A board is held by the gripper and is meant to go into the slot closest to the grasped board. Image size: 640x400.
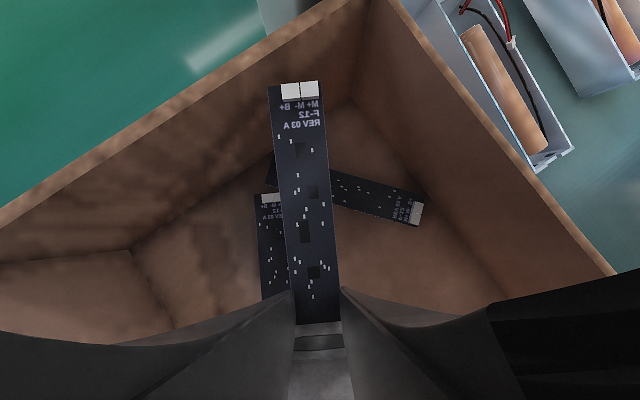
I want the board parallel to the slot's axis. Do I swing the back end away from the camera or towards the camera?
towards
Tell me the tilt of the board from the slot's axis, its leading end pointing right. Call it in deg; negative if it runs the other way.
1
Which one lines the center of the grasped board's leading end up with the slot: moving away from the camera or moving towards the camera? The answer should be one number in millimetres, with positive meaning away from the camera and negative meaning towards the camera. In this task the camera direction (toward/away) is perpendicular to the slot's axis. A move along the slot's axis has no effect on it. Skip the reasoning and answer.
-8.7
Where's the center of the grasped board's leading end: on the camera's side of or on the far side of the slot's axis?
far side
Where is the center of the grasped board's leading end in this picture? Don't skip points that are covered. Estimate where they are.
(319, 322)
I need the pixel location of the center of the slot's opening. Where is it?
(321, 342)
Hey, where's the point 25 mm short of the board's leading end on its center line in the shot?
(313, 264)
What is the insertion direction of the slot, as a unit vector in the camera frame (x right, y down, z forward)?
[0.07, 0.98, 0.21]
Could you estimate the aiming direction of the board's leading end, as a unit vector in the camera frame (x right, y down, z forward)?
[0.10, 0.99, 0.13]
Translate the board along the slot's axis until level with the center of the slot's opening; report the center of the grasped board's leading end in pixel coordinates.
(319, 326)
